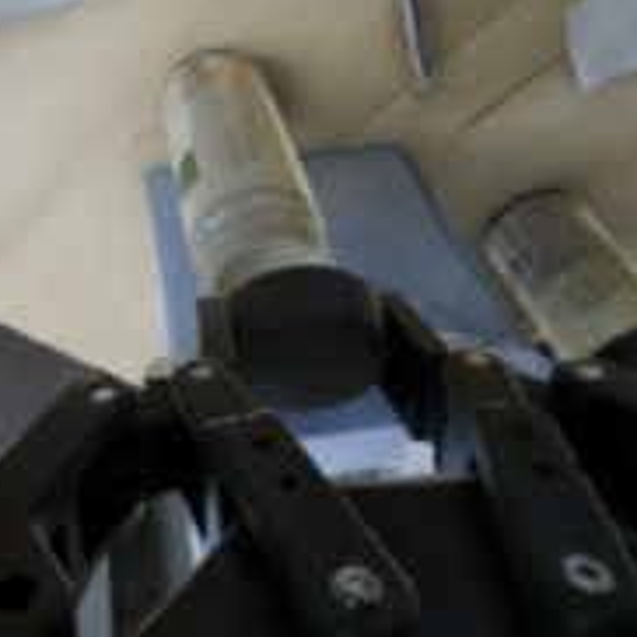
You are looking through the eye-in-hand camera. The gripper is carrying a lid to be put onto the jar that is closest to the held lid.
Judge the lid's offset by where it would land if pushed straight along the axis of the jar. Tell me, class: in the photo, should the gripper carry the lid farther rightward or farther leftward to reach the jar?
It should carry it farther leftward.
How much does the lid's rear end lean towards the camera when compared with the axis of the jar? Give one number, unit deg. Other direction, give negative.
-1
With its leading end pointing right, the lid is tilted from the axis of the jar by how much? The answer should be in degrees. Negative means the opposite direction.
7
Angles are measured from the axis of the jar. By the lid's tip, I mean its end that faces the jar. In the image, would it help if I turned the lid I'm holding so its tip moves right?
No
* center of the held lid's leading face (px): (297, 319)
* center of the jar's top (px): (270, 289)
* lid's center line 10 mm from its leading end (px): (302, 350)
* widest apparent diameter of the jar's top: 135 px
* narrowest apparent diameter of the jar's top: 90 px
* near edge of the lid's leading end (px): (281, 266)
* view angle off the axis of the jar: 48°
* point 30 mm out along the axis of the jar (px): (297, 379)
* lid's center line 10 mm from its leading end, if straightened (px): (307, 349)
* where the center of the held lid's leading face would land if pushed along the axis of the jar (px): (287, 287)
